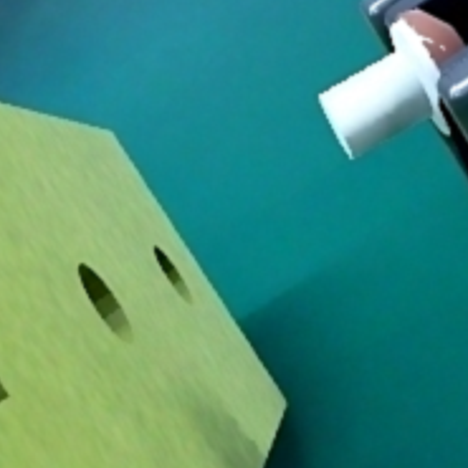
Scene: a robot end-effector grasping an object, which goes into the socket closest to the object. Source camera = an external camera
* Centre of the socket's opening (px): [106, 303]
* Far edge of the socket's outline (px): [115, 297]
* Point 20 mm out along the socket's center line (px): [273, 193]
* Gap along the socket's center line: 28.0 mm
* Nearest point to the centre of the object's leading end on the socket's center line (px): [347, 145]
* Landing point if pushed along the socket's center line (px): [91, 289]
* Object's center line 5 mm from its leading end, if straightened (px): [384, 95]
